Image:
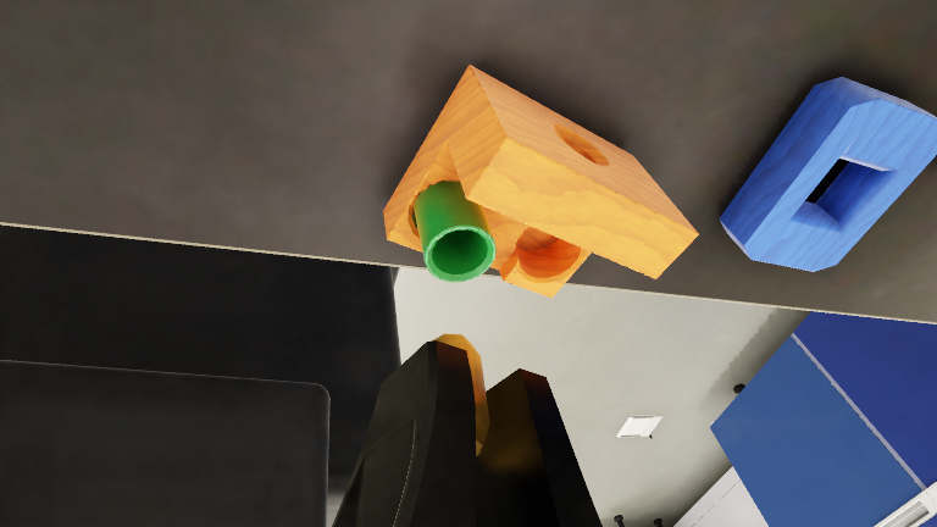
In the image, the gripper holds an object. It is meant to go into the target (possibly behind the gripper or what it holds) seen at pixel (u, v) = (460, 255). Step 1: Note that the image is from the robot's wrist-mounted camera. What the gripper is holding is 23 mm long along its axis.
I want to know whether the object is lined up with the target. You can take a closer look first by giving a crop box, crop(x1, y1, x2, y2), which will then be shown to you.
crop(300, 200, 520, 420)
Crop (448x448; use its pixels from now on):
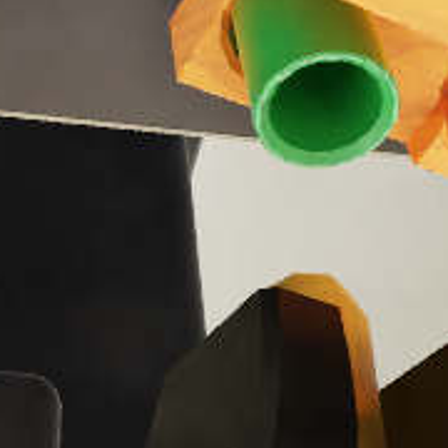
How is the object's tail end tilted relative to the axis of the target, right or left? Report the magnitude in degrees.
6° left
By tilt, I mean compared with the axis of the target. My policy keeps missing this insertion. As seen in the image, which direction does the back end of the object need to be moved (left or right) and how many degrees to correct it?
Right, 6 degrees
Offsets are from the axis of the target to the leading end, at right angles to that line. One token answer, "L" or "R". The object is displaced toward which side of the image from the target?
L
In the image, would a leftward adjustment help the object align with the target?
No
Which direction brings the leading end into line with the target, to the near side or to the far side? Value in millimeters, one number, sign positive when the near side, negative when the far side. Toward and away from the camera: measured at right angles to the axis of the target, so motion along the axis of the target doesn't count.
-2.9
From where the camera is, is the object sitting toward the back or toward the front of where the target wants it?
front
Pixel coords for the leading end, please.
(305, 298)
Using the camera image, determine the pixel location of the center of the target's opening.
(328, 113)
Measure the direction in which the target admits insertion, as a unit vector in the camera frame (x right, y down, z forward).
[-0.19, -0.63, 0.75]
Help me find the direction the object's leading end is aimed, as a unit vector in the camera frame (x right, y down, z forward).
[-0.09, -0.66, 0.74]
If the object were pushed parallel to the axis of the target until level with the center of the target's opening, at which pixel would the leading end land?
(264, 110)
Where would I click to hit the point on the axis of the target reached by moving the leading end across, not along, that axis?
(380, 299)
